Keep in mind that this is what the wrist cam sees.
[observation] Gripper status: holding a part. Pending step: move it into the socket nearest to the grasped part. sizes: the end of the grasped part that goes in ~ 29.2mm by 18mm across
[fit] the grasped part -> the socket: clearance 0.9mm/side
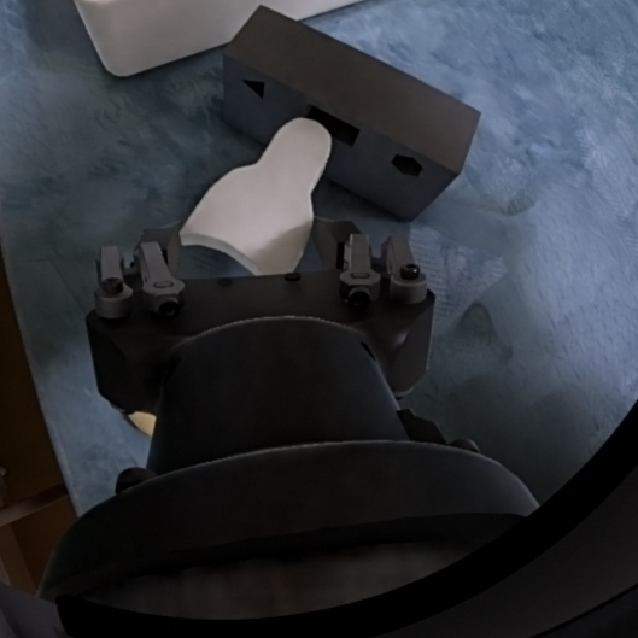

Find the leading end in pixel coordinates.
[314, 129]

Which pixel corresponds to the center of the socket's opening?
[330, 125]

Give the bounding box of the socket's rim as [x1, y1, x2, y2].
[303, 102, 360, 147]

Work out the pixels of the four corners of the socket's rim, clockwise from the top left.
[307, 102], [360, 129], [352, 147], [303, 121]

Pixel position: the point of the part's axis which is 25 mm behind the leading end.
[292, 165]

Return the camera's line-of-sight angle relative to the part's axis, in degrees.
60°

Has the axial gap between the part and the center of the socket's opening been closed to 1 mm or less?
no

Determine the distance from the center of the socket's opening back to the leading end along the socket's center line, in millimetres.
5.8 mm

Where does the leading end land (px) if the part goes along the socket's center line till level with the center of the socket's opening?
[319, 121]

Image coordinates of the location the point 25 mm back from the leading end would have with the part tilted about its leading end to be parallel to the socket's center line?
[292, 166]

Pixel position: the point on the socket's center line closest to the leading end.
[326, 133]

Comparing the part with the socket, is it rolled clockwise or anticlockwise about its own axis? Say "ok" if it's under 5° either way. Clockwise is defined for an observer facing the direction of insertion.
ok

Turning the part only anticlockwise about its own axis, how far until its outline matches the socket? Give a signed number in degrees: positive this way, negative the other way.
-1

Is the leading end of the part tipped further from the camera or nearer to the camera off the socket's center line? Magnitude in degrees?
further, 1°

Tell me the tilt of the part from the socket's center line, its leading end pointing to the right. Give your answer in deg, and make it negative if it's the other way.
1
